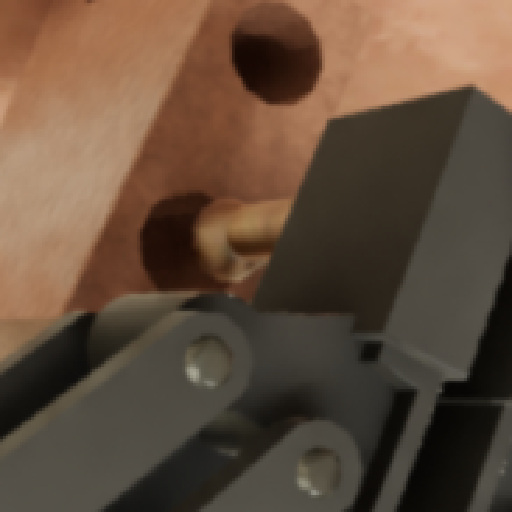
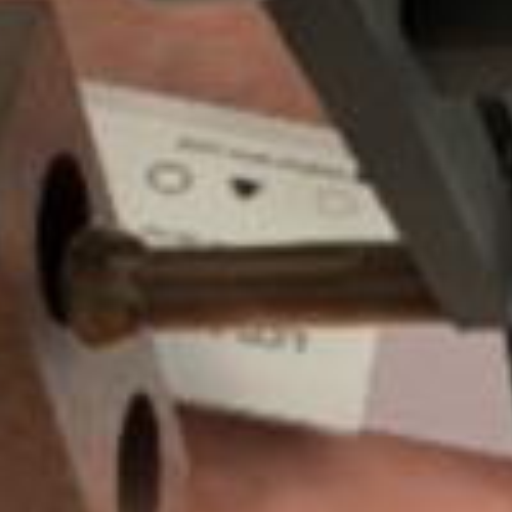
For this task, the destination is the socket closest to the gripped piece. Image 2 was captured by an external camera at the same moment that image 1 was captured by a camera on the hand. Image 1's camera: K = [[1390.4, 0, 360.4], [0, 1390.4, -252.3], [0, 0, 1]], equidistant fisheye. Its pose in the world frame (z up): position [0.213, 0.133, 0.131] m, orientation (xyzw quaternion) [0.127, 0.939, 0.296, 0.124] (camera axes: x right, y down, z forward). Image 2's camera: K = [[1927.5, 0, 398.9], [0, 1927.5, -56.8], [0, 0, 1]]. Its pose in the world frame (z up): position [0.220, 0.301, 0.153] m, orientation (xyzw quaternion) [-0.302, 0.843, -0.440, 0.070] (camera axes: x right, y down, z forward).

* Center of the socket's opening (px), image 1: [191, 247]
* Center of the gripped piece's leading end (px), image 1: [223, 240]
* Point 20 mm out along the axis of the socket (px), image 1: [304, 230]
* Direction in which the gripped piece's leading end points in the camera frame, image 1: [-0.58, 0.35, 0.73]
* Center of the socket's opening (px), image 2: [65, 238]
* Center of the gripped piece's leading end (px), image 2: [79, 287]
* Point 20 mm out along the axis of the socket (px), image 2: [370, 229]
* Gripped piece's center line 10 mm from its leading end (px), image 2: [230, 282]
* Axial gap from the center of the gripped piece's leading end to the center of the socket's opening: 1.0 mm
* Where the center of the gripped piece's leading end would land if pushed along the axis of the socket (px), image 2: [64, 287]
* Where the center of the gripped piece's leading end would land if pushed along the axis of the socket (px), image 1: [218, 241]
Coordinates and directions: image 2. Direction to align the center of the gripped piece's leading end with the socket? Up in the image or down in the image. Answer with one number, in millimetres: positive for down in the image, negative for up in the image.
-3.1
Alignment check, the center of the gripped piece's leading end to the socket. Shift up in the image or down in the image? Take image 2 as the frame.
Up
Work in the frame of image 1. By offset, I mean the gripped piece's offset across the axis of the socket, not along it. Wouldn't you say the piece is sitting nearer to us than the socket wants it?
No
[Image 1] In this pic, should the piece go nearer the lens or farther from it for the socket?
Nearer
